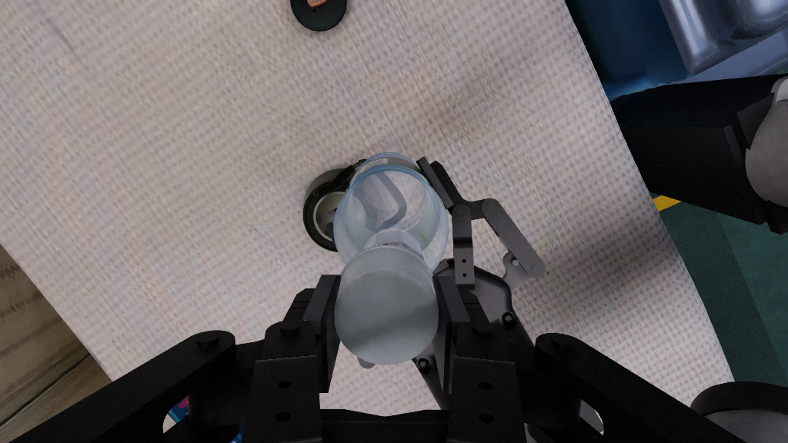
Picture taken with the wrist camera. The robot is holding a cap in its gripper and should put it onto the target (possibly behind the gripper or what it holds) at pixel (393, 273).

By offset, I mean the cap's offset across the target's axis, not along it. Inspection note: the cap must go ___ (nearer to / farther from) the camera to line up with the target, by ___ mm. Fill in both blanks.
Farther from, 2 mm
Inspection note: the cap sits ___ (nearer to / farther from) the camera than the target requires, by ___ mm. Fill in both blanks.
Nearer to, 2 mm
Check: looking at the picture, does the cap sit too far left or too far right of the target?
Too far left
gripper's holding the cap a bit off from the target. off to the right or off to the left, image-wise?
to the left
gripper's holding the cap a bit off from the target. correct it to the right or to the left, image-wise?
to the right
